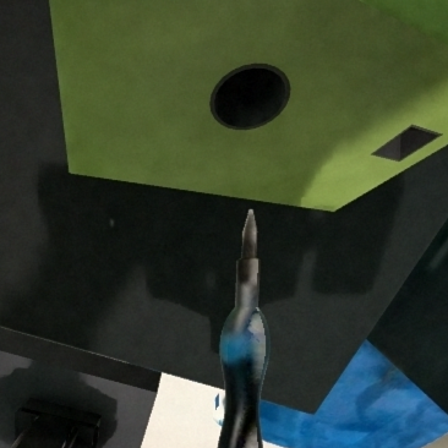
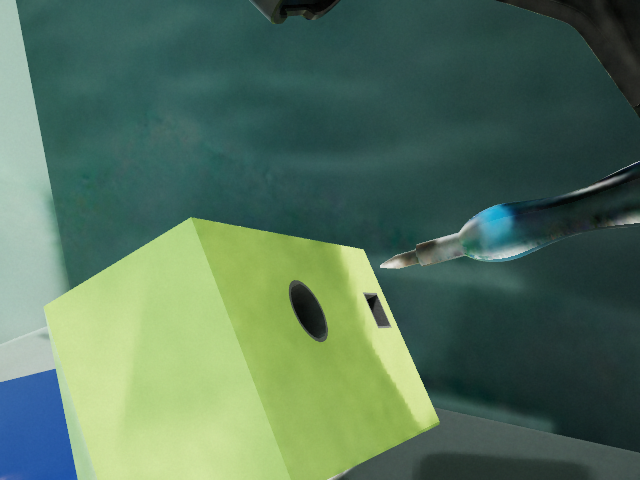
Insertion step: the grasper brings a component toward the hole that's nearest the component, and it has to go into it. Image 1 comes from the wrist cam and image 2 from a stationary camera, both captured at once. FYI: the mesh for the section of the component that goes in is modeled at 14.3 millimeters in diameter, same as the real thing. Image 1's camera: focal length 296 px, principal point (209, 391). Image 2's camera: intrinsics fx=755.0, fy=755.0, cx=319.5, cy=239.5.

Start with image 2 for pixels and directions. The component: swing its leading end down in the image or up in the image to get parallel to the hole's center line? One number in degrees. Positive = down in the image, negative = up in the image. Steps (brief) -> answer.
Leading end at (380, 266)
50 mm back along its center line: (567, 215)
If it were straight, that would be at (552, 177)
The difference has a component of 40.8 px down in the image
At about 4.09 px/mm, that's 40.8 / 4.09 = 10.0 mm
Its back end leans asin(10.0 / 50) = 12° that way, so its leading end points up in the image
So: 12
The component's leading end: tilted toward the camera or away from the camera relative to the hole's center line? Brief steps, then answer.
If it were straight, the component would be seen about 73° from end-on
It's seen about 71° from end-on
Its back end leans 73 - 71 = 2° toward the camera, so its leading end points away from the camera
So: away
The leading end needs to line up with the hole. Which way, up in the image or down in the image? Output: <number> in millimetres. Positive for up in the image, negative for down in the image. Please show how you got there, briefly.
Leading end at (380, 266), hole at (308, 310)
Gap along the axis ≈ 25.2 mm
Pushed straight in, it lands at (304, 305)
Its miss has a component of 6.3 px up in the image
Scale that way ≈ 3.56 px/mm
Offset = 6.3 / 3.56 = 1.8 mm
So: -1.8
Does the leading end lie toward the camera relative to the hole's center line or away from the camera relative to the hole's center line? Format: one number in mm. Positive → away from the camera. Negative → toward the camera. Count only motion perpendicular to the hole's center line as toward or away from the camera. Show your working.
Image 2: leading end at (380, 266), hole at (308, 310)
Image 1: leading end at (251, 209), hole at (249, 101)
Let g be the gap along the axis, d the offset away from image 2's camera, and s the offset downward in image 2
s ≈ -1.8 mm
In image 2 it looks 22.6 mm out along the axis: 0.92 g + 0.4 d = 22.6
In image 1 it looks -0.4 mm across the axis (right is positive): 0.94 d - 0.33 s = -0.4
Solving: g = 25.0 mm, d = -1.1 mm
So: -1.1
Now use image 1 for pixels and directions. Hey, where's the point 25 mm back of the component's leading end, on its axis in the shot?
(245, 314)
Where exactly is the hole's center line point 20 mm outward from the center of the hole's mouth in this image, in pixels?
(252, 191)
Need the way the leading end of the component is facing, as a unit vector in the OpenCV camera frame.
[0.01, -0.94, -0.33]
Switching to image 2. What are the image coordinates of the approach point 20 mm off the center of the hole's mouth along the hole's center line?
(368, 280)
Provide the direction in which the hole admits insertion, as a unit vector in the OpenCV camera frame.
[-0.82, 0.45, 0.35]
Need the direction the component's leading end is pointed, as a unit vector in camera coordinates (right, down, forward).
[-0.89, 0.26, 0.38]
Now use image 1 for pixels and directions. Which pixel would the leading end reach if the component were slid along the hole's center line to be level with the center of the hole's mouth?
(247, 94)
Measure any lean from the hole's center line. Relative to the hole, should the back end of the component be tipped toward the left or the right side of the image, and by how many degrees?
Toward the right side, 5 degrees
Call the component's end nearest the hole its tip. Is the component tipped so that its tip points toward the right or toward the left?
Its tip points toward the right.
